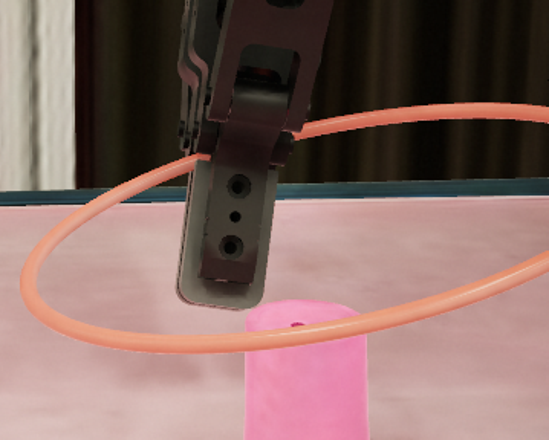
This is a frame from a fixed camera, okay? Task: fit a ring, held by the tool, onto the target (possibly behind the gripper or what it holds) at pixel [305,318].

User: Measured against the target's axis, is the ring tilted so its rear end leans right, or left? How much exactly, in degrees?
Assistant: 13° left

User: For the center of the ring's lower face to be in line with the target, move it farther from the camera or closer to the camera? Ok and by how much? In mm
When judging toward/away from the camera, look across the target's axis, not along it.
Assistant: 9.8 mm closer

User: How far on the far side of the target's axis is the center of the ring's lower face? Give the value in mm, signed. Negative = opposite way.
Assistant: 9.8

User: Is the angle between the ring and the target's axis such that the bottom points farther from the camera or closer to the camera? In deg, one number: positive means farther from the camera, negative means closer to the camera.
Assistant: 3

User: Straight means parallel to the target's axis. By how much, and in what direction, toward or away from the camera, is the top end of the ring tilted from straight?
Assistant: 3° toward the camera

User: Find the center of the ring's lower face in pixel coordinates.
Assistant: (326, 220)

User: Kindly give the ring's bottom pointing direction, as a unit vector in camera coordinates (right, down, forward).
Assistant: [0.23, 0.93, 0.30]

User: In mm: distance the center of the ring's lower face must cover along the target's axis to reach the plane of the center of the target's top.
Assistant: 20.9 mm

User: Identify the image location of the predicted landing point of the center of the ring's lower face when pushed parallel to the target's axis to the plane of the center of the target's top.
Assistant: (323, 305)

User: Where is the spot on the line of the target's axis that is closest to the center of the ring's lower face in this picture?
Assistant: (308, 232)

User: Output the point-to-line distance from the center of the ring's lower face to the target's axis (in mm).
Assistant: 10.5
